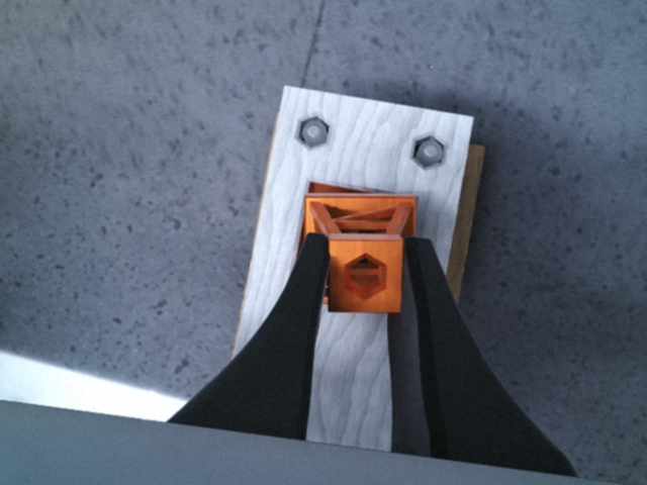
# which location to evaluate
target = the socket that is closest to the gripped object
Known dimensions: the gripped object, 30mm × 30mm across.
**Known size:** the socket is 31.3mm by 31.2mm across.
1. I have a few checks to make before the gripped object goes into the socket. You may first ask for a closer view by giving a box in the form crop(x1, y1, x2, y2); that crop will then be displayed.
crop(250, 130, 480, 360)
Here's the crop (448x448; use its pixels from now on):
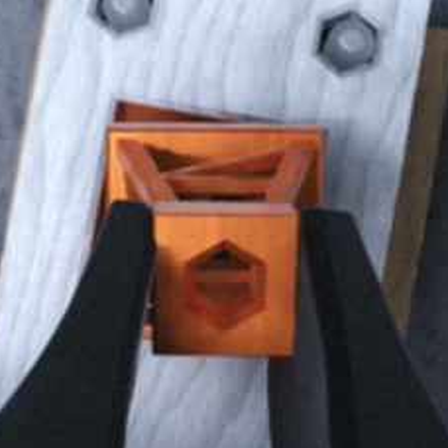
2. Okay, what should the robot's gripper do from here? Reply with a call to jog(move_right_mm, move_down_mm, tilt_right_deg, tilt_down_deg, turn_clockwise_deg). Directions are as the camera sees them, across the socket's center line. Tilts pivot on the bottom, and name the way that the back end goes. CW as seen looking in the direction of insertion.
jog(-1.7, -1.3, -3, -12, 10)
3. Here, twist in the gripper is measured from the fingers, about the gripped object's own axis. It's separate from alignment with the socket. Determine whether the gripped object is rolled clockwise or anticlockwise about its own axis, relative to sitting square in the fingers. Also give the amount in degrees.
anticlockwise, 6 deg
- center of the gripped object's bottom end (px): (210, 226)
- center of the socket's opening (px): (199, 218)
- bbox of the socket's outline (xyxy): [74, 94, 325, 344]
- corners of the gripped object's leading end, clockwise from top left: (107, 122), (316, 123), (311, 328), (107, 326)
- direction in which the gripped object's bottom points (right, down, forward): [0.01, -0.16, 0.99]
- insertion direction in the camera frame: [0.06, 0.04, 1.00]
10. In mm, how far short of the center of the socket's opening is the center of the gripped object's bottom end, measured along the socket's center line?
Unclear when looking along the axis: roughly 0 to 8 mm. A side view would help.
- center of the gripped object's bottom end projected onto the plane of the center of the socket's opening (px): (211, 227)
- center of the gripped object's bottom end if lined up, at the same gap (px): (198, 217)
